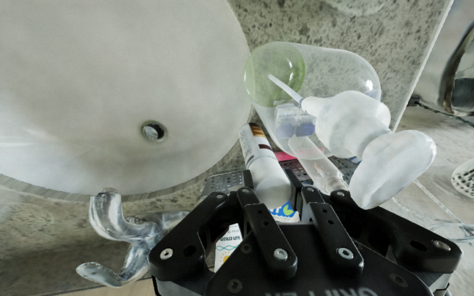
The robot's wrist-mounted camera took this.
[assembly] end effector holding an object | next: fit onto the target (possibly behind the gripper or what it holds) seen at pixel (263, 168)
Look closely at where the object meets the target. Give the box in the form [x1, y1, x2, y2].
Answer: [220, 150, 320, 250]
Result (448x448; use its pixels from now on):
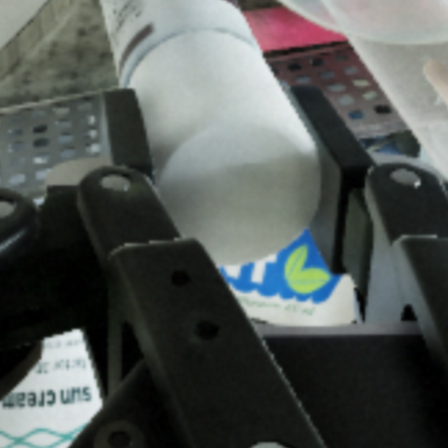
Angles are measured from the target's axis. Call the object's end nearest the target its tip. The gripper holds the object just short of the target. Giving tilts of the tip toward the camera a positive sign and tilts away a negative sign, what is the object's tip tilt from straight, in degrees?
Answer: -17°
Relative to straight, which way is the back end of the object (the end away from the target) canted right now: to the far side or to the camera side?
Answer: Camera side
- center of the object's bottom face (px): (199, 99)
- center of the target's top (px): (194, 85)
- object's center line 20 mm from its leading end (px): (215, 141)
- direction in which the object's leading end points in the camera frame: [-0.01, -0.30, 0.96]
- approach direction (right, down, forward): [-0.11, -0.55, 0.83]
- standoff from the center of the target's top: 5.4 mm
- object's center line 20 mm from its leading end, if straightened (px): (222, 162)
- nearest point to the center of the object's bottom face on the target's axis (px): (199, 100)
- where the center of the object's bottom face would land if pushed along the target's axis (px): (194, 84)
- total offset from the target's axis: 0.1 mm
